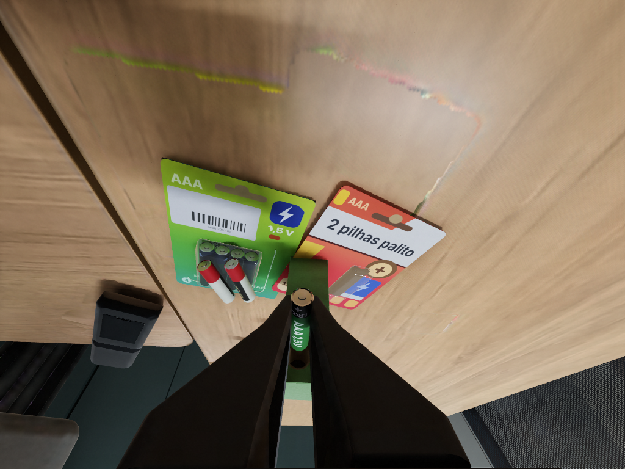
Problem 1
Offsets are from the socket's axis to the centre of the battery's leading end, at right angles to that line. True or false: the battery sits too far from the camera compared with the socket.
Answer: True
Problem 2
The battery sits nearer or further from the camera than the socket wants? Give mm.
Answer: Further, 6.4 mm.
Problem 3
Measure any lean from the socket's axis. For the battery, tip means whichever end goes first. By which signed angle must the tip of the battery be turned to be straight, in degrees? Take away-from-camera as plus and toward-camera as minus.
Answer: +4°
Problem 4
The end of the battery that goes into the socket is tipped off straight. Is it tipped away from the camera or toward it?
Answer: toward
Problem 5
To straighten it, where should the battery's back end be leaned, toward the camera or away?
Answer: It should be leaned toward the camera.
